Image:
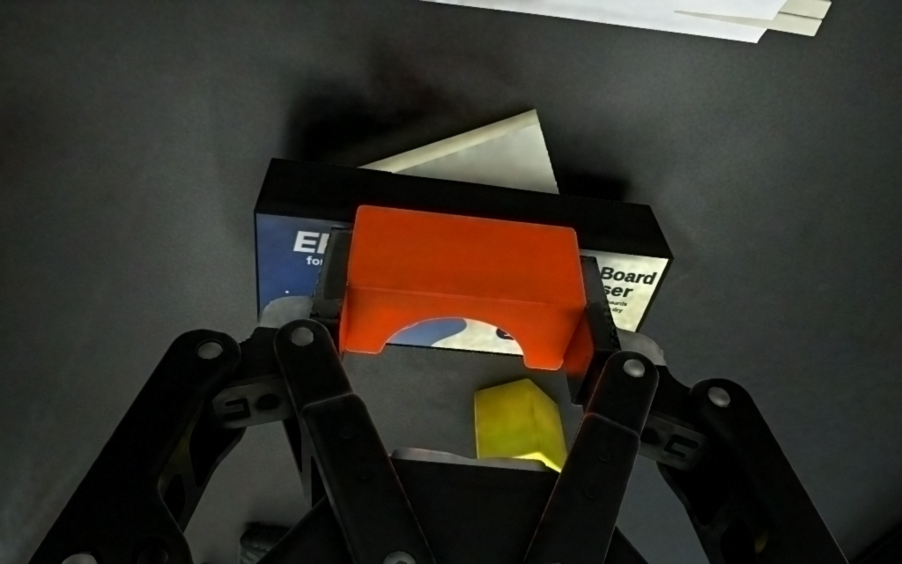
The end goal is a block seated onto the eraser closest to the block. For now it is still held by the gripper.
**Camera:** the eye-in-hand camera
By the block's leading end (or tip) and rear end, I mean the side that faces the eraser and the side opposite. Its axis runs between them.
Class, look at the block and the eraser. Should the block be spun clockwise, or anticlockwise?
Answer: clockwise
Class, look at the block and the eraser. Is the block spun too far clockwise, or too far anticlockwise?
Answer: anticlockwise
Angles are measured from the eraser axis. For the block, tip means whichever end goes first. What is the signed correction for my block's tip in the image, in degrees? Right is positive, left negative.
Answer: -3°
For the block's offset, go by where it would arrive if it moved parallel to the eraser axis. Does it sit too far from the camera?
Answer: No.
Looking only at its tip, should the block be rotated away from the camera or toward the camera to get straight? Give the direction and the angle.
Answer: Away from the camera, 7°
